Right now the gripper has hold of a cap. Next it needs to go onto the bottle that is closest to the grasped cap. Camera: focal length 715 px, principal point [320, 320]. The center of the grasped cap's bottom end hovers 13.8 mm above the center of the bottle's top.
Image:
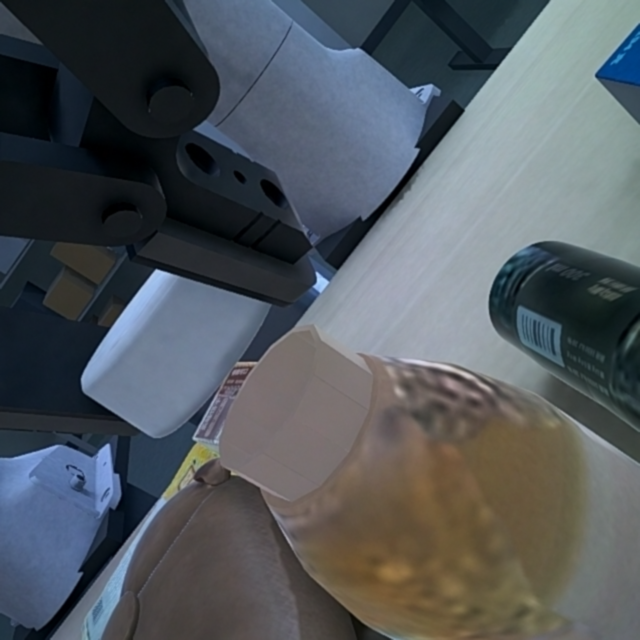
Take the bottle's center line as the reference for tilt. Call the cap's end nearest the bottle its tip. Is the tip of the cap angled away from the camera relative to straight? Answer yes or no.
no

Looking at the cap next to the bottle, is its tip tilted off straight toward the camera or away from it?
Its tip is tilted off toward the camera.

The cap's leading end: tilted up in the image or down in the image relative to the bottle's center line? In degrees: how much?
Down, 4°
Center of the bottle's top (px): [266, 393]
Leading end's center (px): [215, 352]
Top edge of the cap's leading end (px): [275, 271]
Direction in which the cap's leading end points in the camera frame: [0.75, 0.59, 0.29]
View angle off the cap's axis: 78°
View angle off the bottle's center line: 68°
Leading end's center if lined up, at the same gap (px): [210, 358]
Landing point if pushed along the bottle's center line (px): [272, 388]
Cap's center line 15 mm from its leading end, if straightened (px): [148, 310]
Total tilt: 6°
